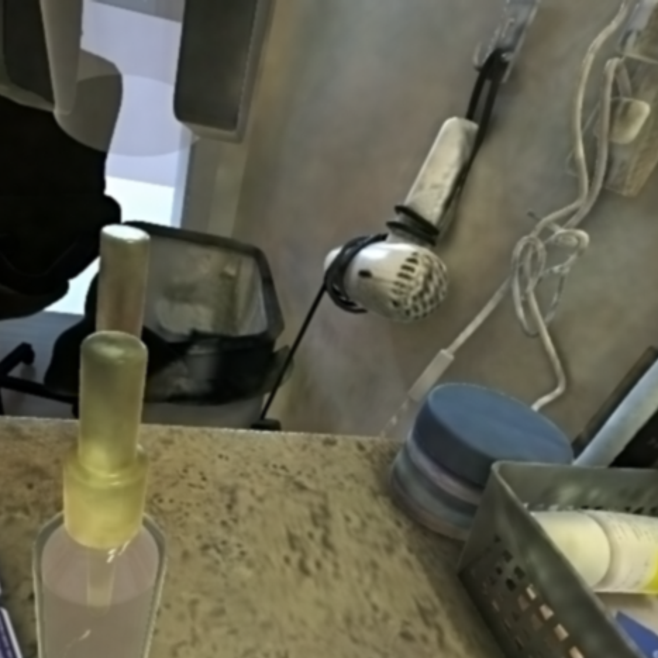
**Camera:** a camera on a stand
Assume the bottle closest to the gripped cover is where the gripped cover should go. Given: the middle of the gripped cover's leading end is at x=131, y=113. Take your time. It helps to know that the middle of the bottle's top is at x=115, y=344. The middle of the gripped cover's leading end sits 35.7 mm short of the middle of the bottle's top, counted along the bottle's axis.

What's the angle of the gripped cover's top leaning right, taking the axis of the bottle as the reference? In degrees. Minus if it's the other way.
-5

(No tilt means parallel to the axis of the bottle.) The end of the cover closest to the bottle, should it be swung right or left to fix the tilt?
It should be swung left.

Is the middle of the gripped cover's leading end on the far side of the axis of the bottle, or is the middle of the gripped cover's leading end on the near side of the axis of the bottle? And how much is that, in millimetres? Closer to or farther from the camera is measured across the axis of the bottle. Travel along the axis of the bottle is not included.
2.6 mm to the far side

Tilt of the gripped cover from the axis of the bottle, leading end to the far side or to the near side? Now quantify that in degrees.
20° to the far side

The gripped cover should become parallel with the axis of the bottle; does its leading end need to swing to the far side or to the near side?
near side

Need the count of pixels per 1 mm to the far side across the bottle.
2.7

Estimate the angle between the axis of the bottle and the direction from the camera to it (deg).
61

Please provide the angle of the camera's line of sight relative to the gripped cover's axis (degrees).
63

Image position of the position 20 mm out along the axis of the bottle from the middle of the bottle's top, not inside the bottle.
x=122, y=232

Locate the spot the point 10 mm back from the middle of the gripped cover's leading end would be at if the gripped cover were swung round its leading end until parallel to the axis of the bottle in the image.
x=137, y=23

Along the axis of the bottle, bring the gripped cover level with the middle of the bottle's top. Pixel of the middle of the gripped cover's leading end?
x=117, y=337
